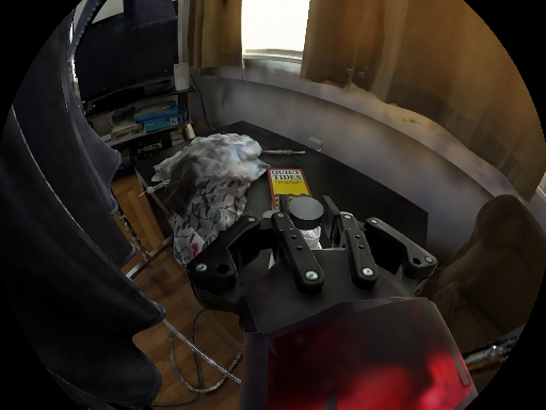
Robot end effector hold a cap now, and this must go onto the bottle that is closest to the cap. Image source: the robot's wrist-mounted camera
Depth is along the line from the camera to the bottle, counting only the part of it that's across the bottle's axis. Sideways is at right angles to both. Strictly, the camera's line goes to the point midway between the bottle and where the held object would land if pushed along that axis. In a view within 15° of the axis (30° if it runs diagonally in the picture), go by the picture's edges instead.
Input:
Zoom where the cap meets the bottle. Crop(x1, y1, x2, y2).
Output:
crop(250, 160, 360, 270)
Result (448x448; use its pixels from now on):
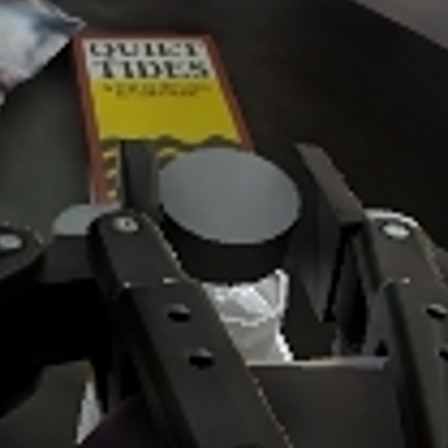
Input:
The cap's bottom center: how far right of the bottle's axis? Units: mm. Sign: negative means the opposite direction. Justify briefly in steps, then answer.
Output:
Bottom at (221, 235), bottle at (237, 282)
Gap along the axis ≈ 13.9 mm
Pushed straight on, it lands at (208, 276)
Its miss has a component of 30.2 px left
Scale that way ≈ 4.37 px/mm
Offset = 30.2 / 4.37 = 6.9 mm
So: -6.9
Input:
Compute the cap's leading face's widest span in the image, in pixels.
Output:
136 px
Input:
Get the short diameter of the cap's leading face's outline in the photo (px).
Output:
94 px
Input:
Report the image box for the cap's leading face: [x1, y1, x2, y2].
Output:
[152, 190, 287, 286]
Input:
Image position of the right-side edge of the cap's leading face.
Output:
(287, 253)
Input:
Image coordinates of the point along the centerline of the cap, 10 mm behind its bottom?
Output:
(227, 200)
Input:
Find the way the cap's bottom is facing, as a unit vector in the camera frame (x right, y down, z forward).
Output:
[-0.03, 0.77, 0.64]
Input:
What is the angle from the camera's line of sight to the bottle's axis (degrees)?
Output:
41 degrees
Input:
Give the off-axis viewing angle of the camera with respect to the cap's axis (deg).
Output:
47 degrees
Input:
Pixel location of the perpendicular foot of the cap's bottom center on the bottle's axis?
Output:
(252, 242)
